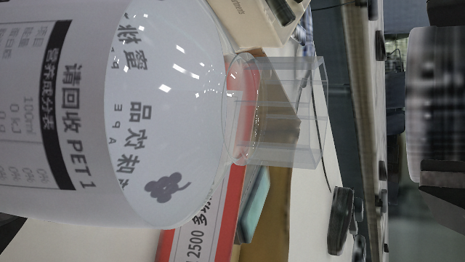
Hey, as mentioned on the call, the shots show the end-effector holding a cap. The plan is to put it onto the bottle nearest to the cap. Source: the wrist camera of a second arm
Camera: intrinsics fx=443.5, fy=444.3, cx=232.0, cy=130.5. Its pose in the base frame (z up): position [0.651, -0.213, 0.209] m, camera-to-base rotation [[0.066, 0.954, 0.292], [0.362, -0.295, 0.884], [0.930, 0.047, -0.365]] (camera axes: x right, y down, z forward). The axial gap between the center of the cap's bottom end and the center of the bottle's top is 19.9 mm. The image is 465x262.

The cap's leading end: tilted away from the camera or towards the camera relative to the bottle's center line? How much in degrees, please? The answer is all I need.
5 degrees away
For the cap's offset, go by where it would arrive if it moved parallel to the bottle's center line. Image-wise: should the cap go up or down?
Down
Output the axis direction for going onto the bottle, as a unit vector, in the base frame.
[0.00, 0.00, -1.00]
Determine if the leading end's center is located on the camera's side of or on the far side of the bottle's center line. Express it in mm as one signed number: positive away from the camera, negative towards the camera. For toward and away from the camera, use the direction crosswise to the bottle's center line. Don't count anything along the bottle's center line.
-3.3
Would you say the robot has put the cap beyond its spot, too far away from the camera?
No
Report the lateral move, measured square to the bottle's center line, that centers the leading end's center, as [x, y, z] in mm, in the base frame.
[2.9, 2.7, 0.0]
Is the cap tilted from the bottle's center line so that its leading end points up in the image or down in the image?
down
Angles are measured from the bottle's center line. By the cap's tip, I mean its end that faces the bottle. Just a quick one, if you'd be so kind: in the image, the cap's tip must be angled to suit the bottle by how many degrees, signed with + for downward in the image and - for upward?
-3°
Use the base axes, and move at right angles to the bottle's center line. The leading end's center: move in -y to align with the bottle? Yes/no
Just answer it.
no
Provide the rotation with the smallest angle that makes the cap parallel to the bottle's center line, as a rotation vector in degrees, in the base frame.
[-4, 4, 0]
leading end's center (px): [412, 105]
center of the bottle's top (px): [319, 112]
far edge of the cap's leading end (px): [418, 106]
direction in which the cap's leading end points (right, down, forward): [-0.89, 0.00, 0.45]
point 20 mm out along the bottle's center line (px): [412, 115]
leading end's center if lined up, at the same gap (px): [412, 115]
